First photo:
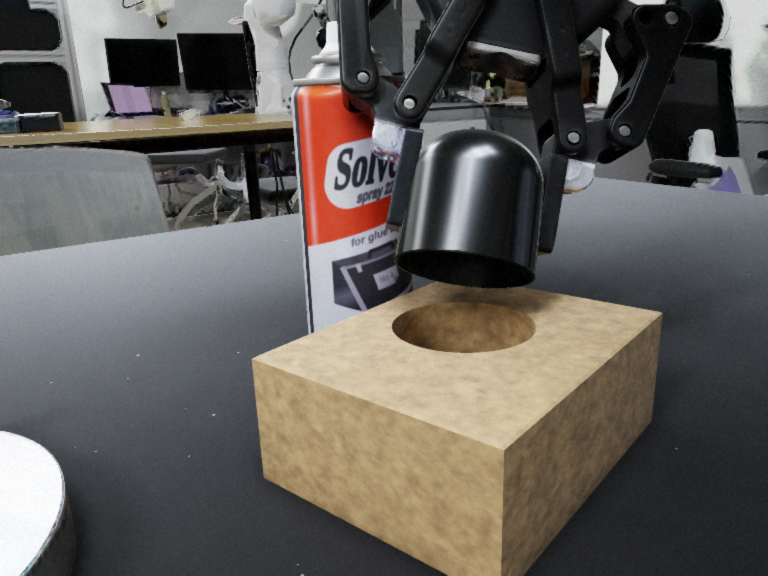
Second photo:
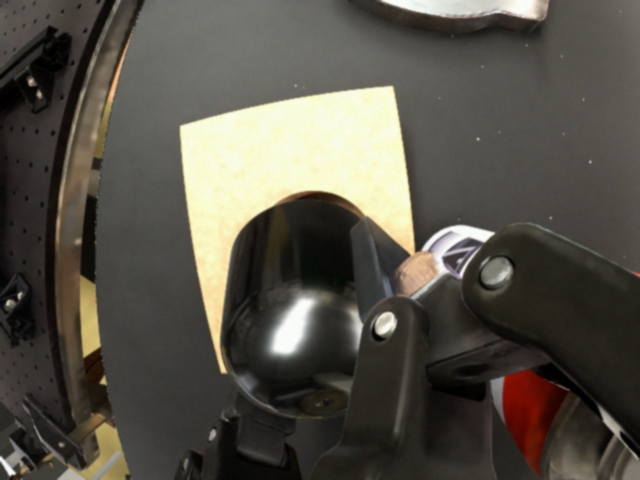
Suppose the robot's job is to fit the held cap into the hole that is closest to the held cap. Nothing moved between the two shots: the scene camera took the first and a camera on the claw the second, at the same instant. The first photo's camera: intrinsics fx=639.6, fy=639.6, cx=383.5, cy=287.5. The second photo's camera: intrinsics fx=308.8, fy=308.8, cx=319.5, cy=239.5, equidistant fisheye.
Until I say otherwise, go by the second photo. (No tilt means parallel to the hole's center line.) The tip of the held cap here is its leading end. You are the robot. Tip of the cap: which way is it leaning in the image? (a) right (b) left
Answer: b
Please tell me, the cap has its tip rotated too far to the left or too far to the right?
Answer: Too far to the left.
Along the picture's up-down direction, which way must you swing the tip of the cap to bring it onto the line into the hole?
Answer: Downward
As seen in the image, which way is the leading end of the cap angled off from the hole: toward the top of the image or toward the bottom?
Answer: top
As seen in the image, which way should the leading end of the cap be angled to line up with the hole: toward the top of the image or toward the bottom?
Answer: bottom
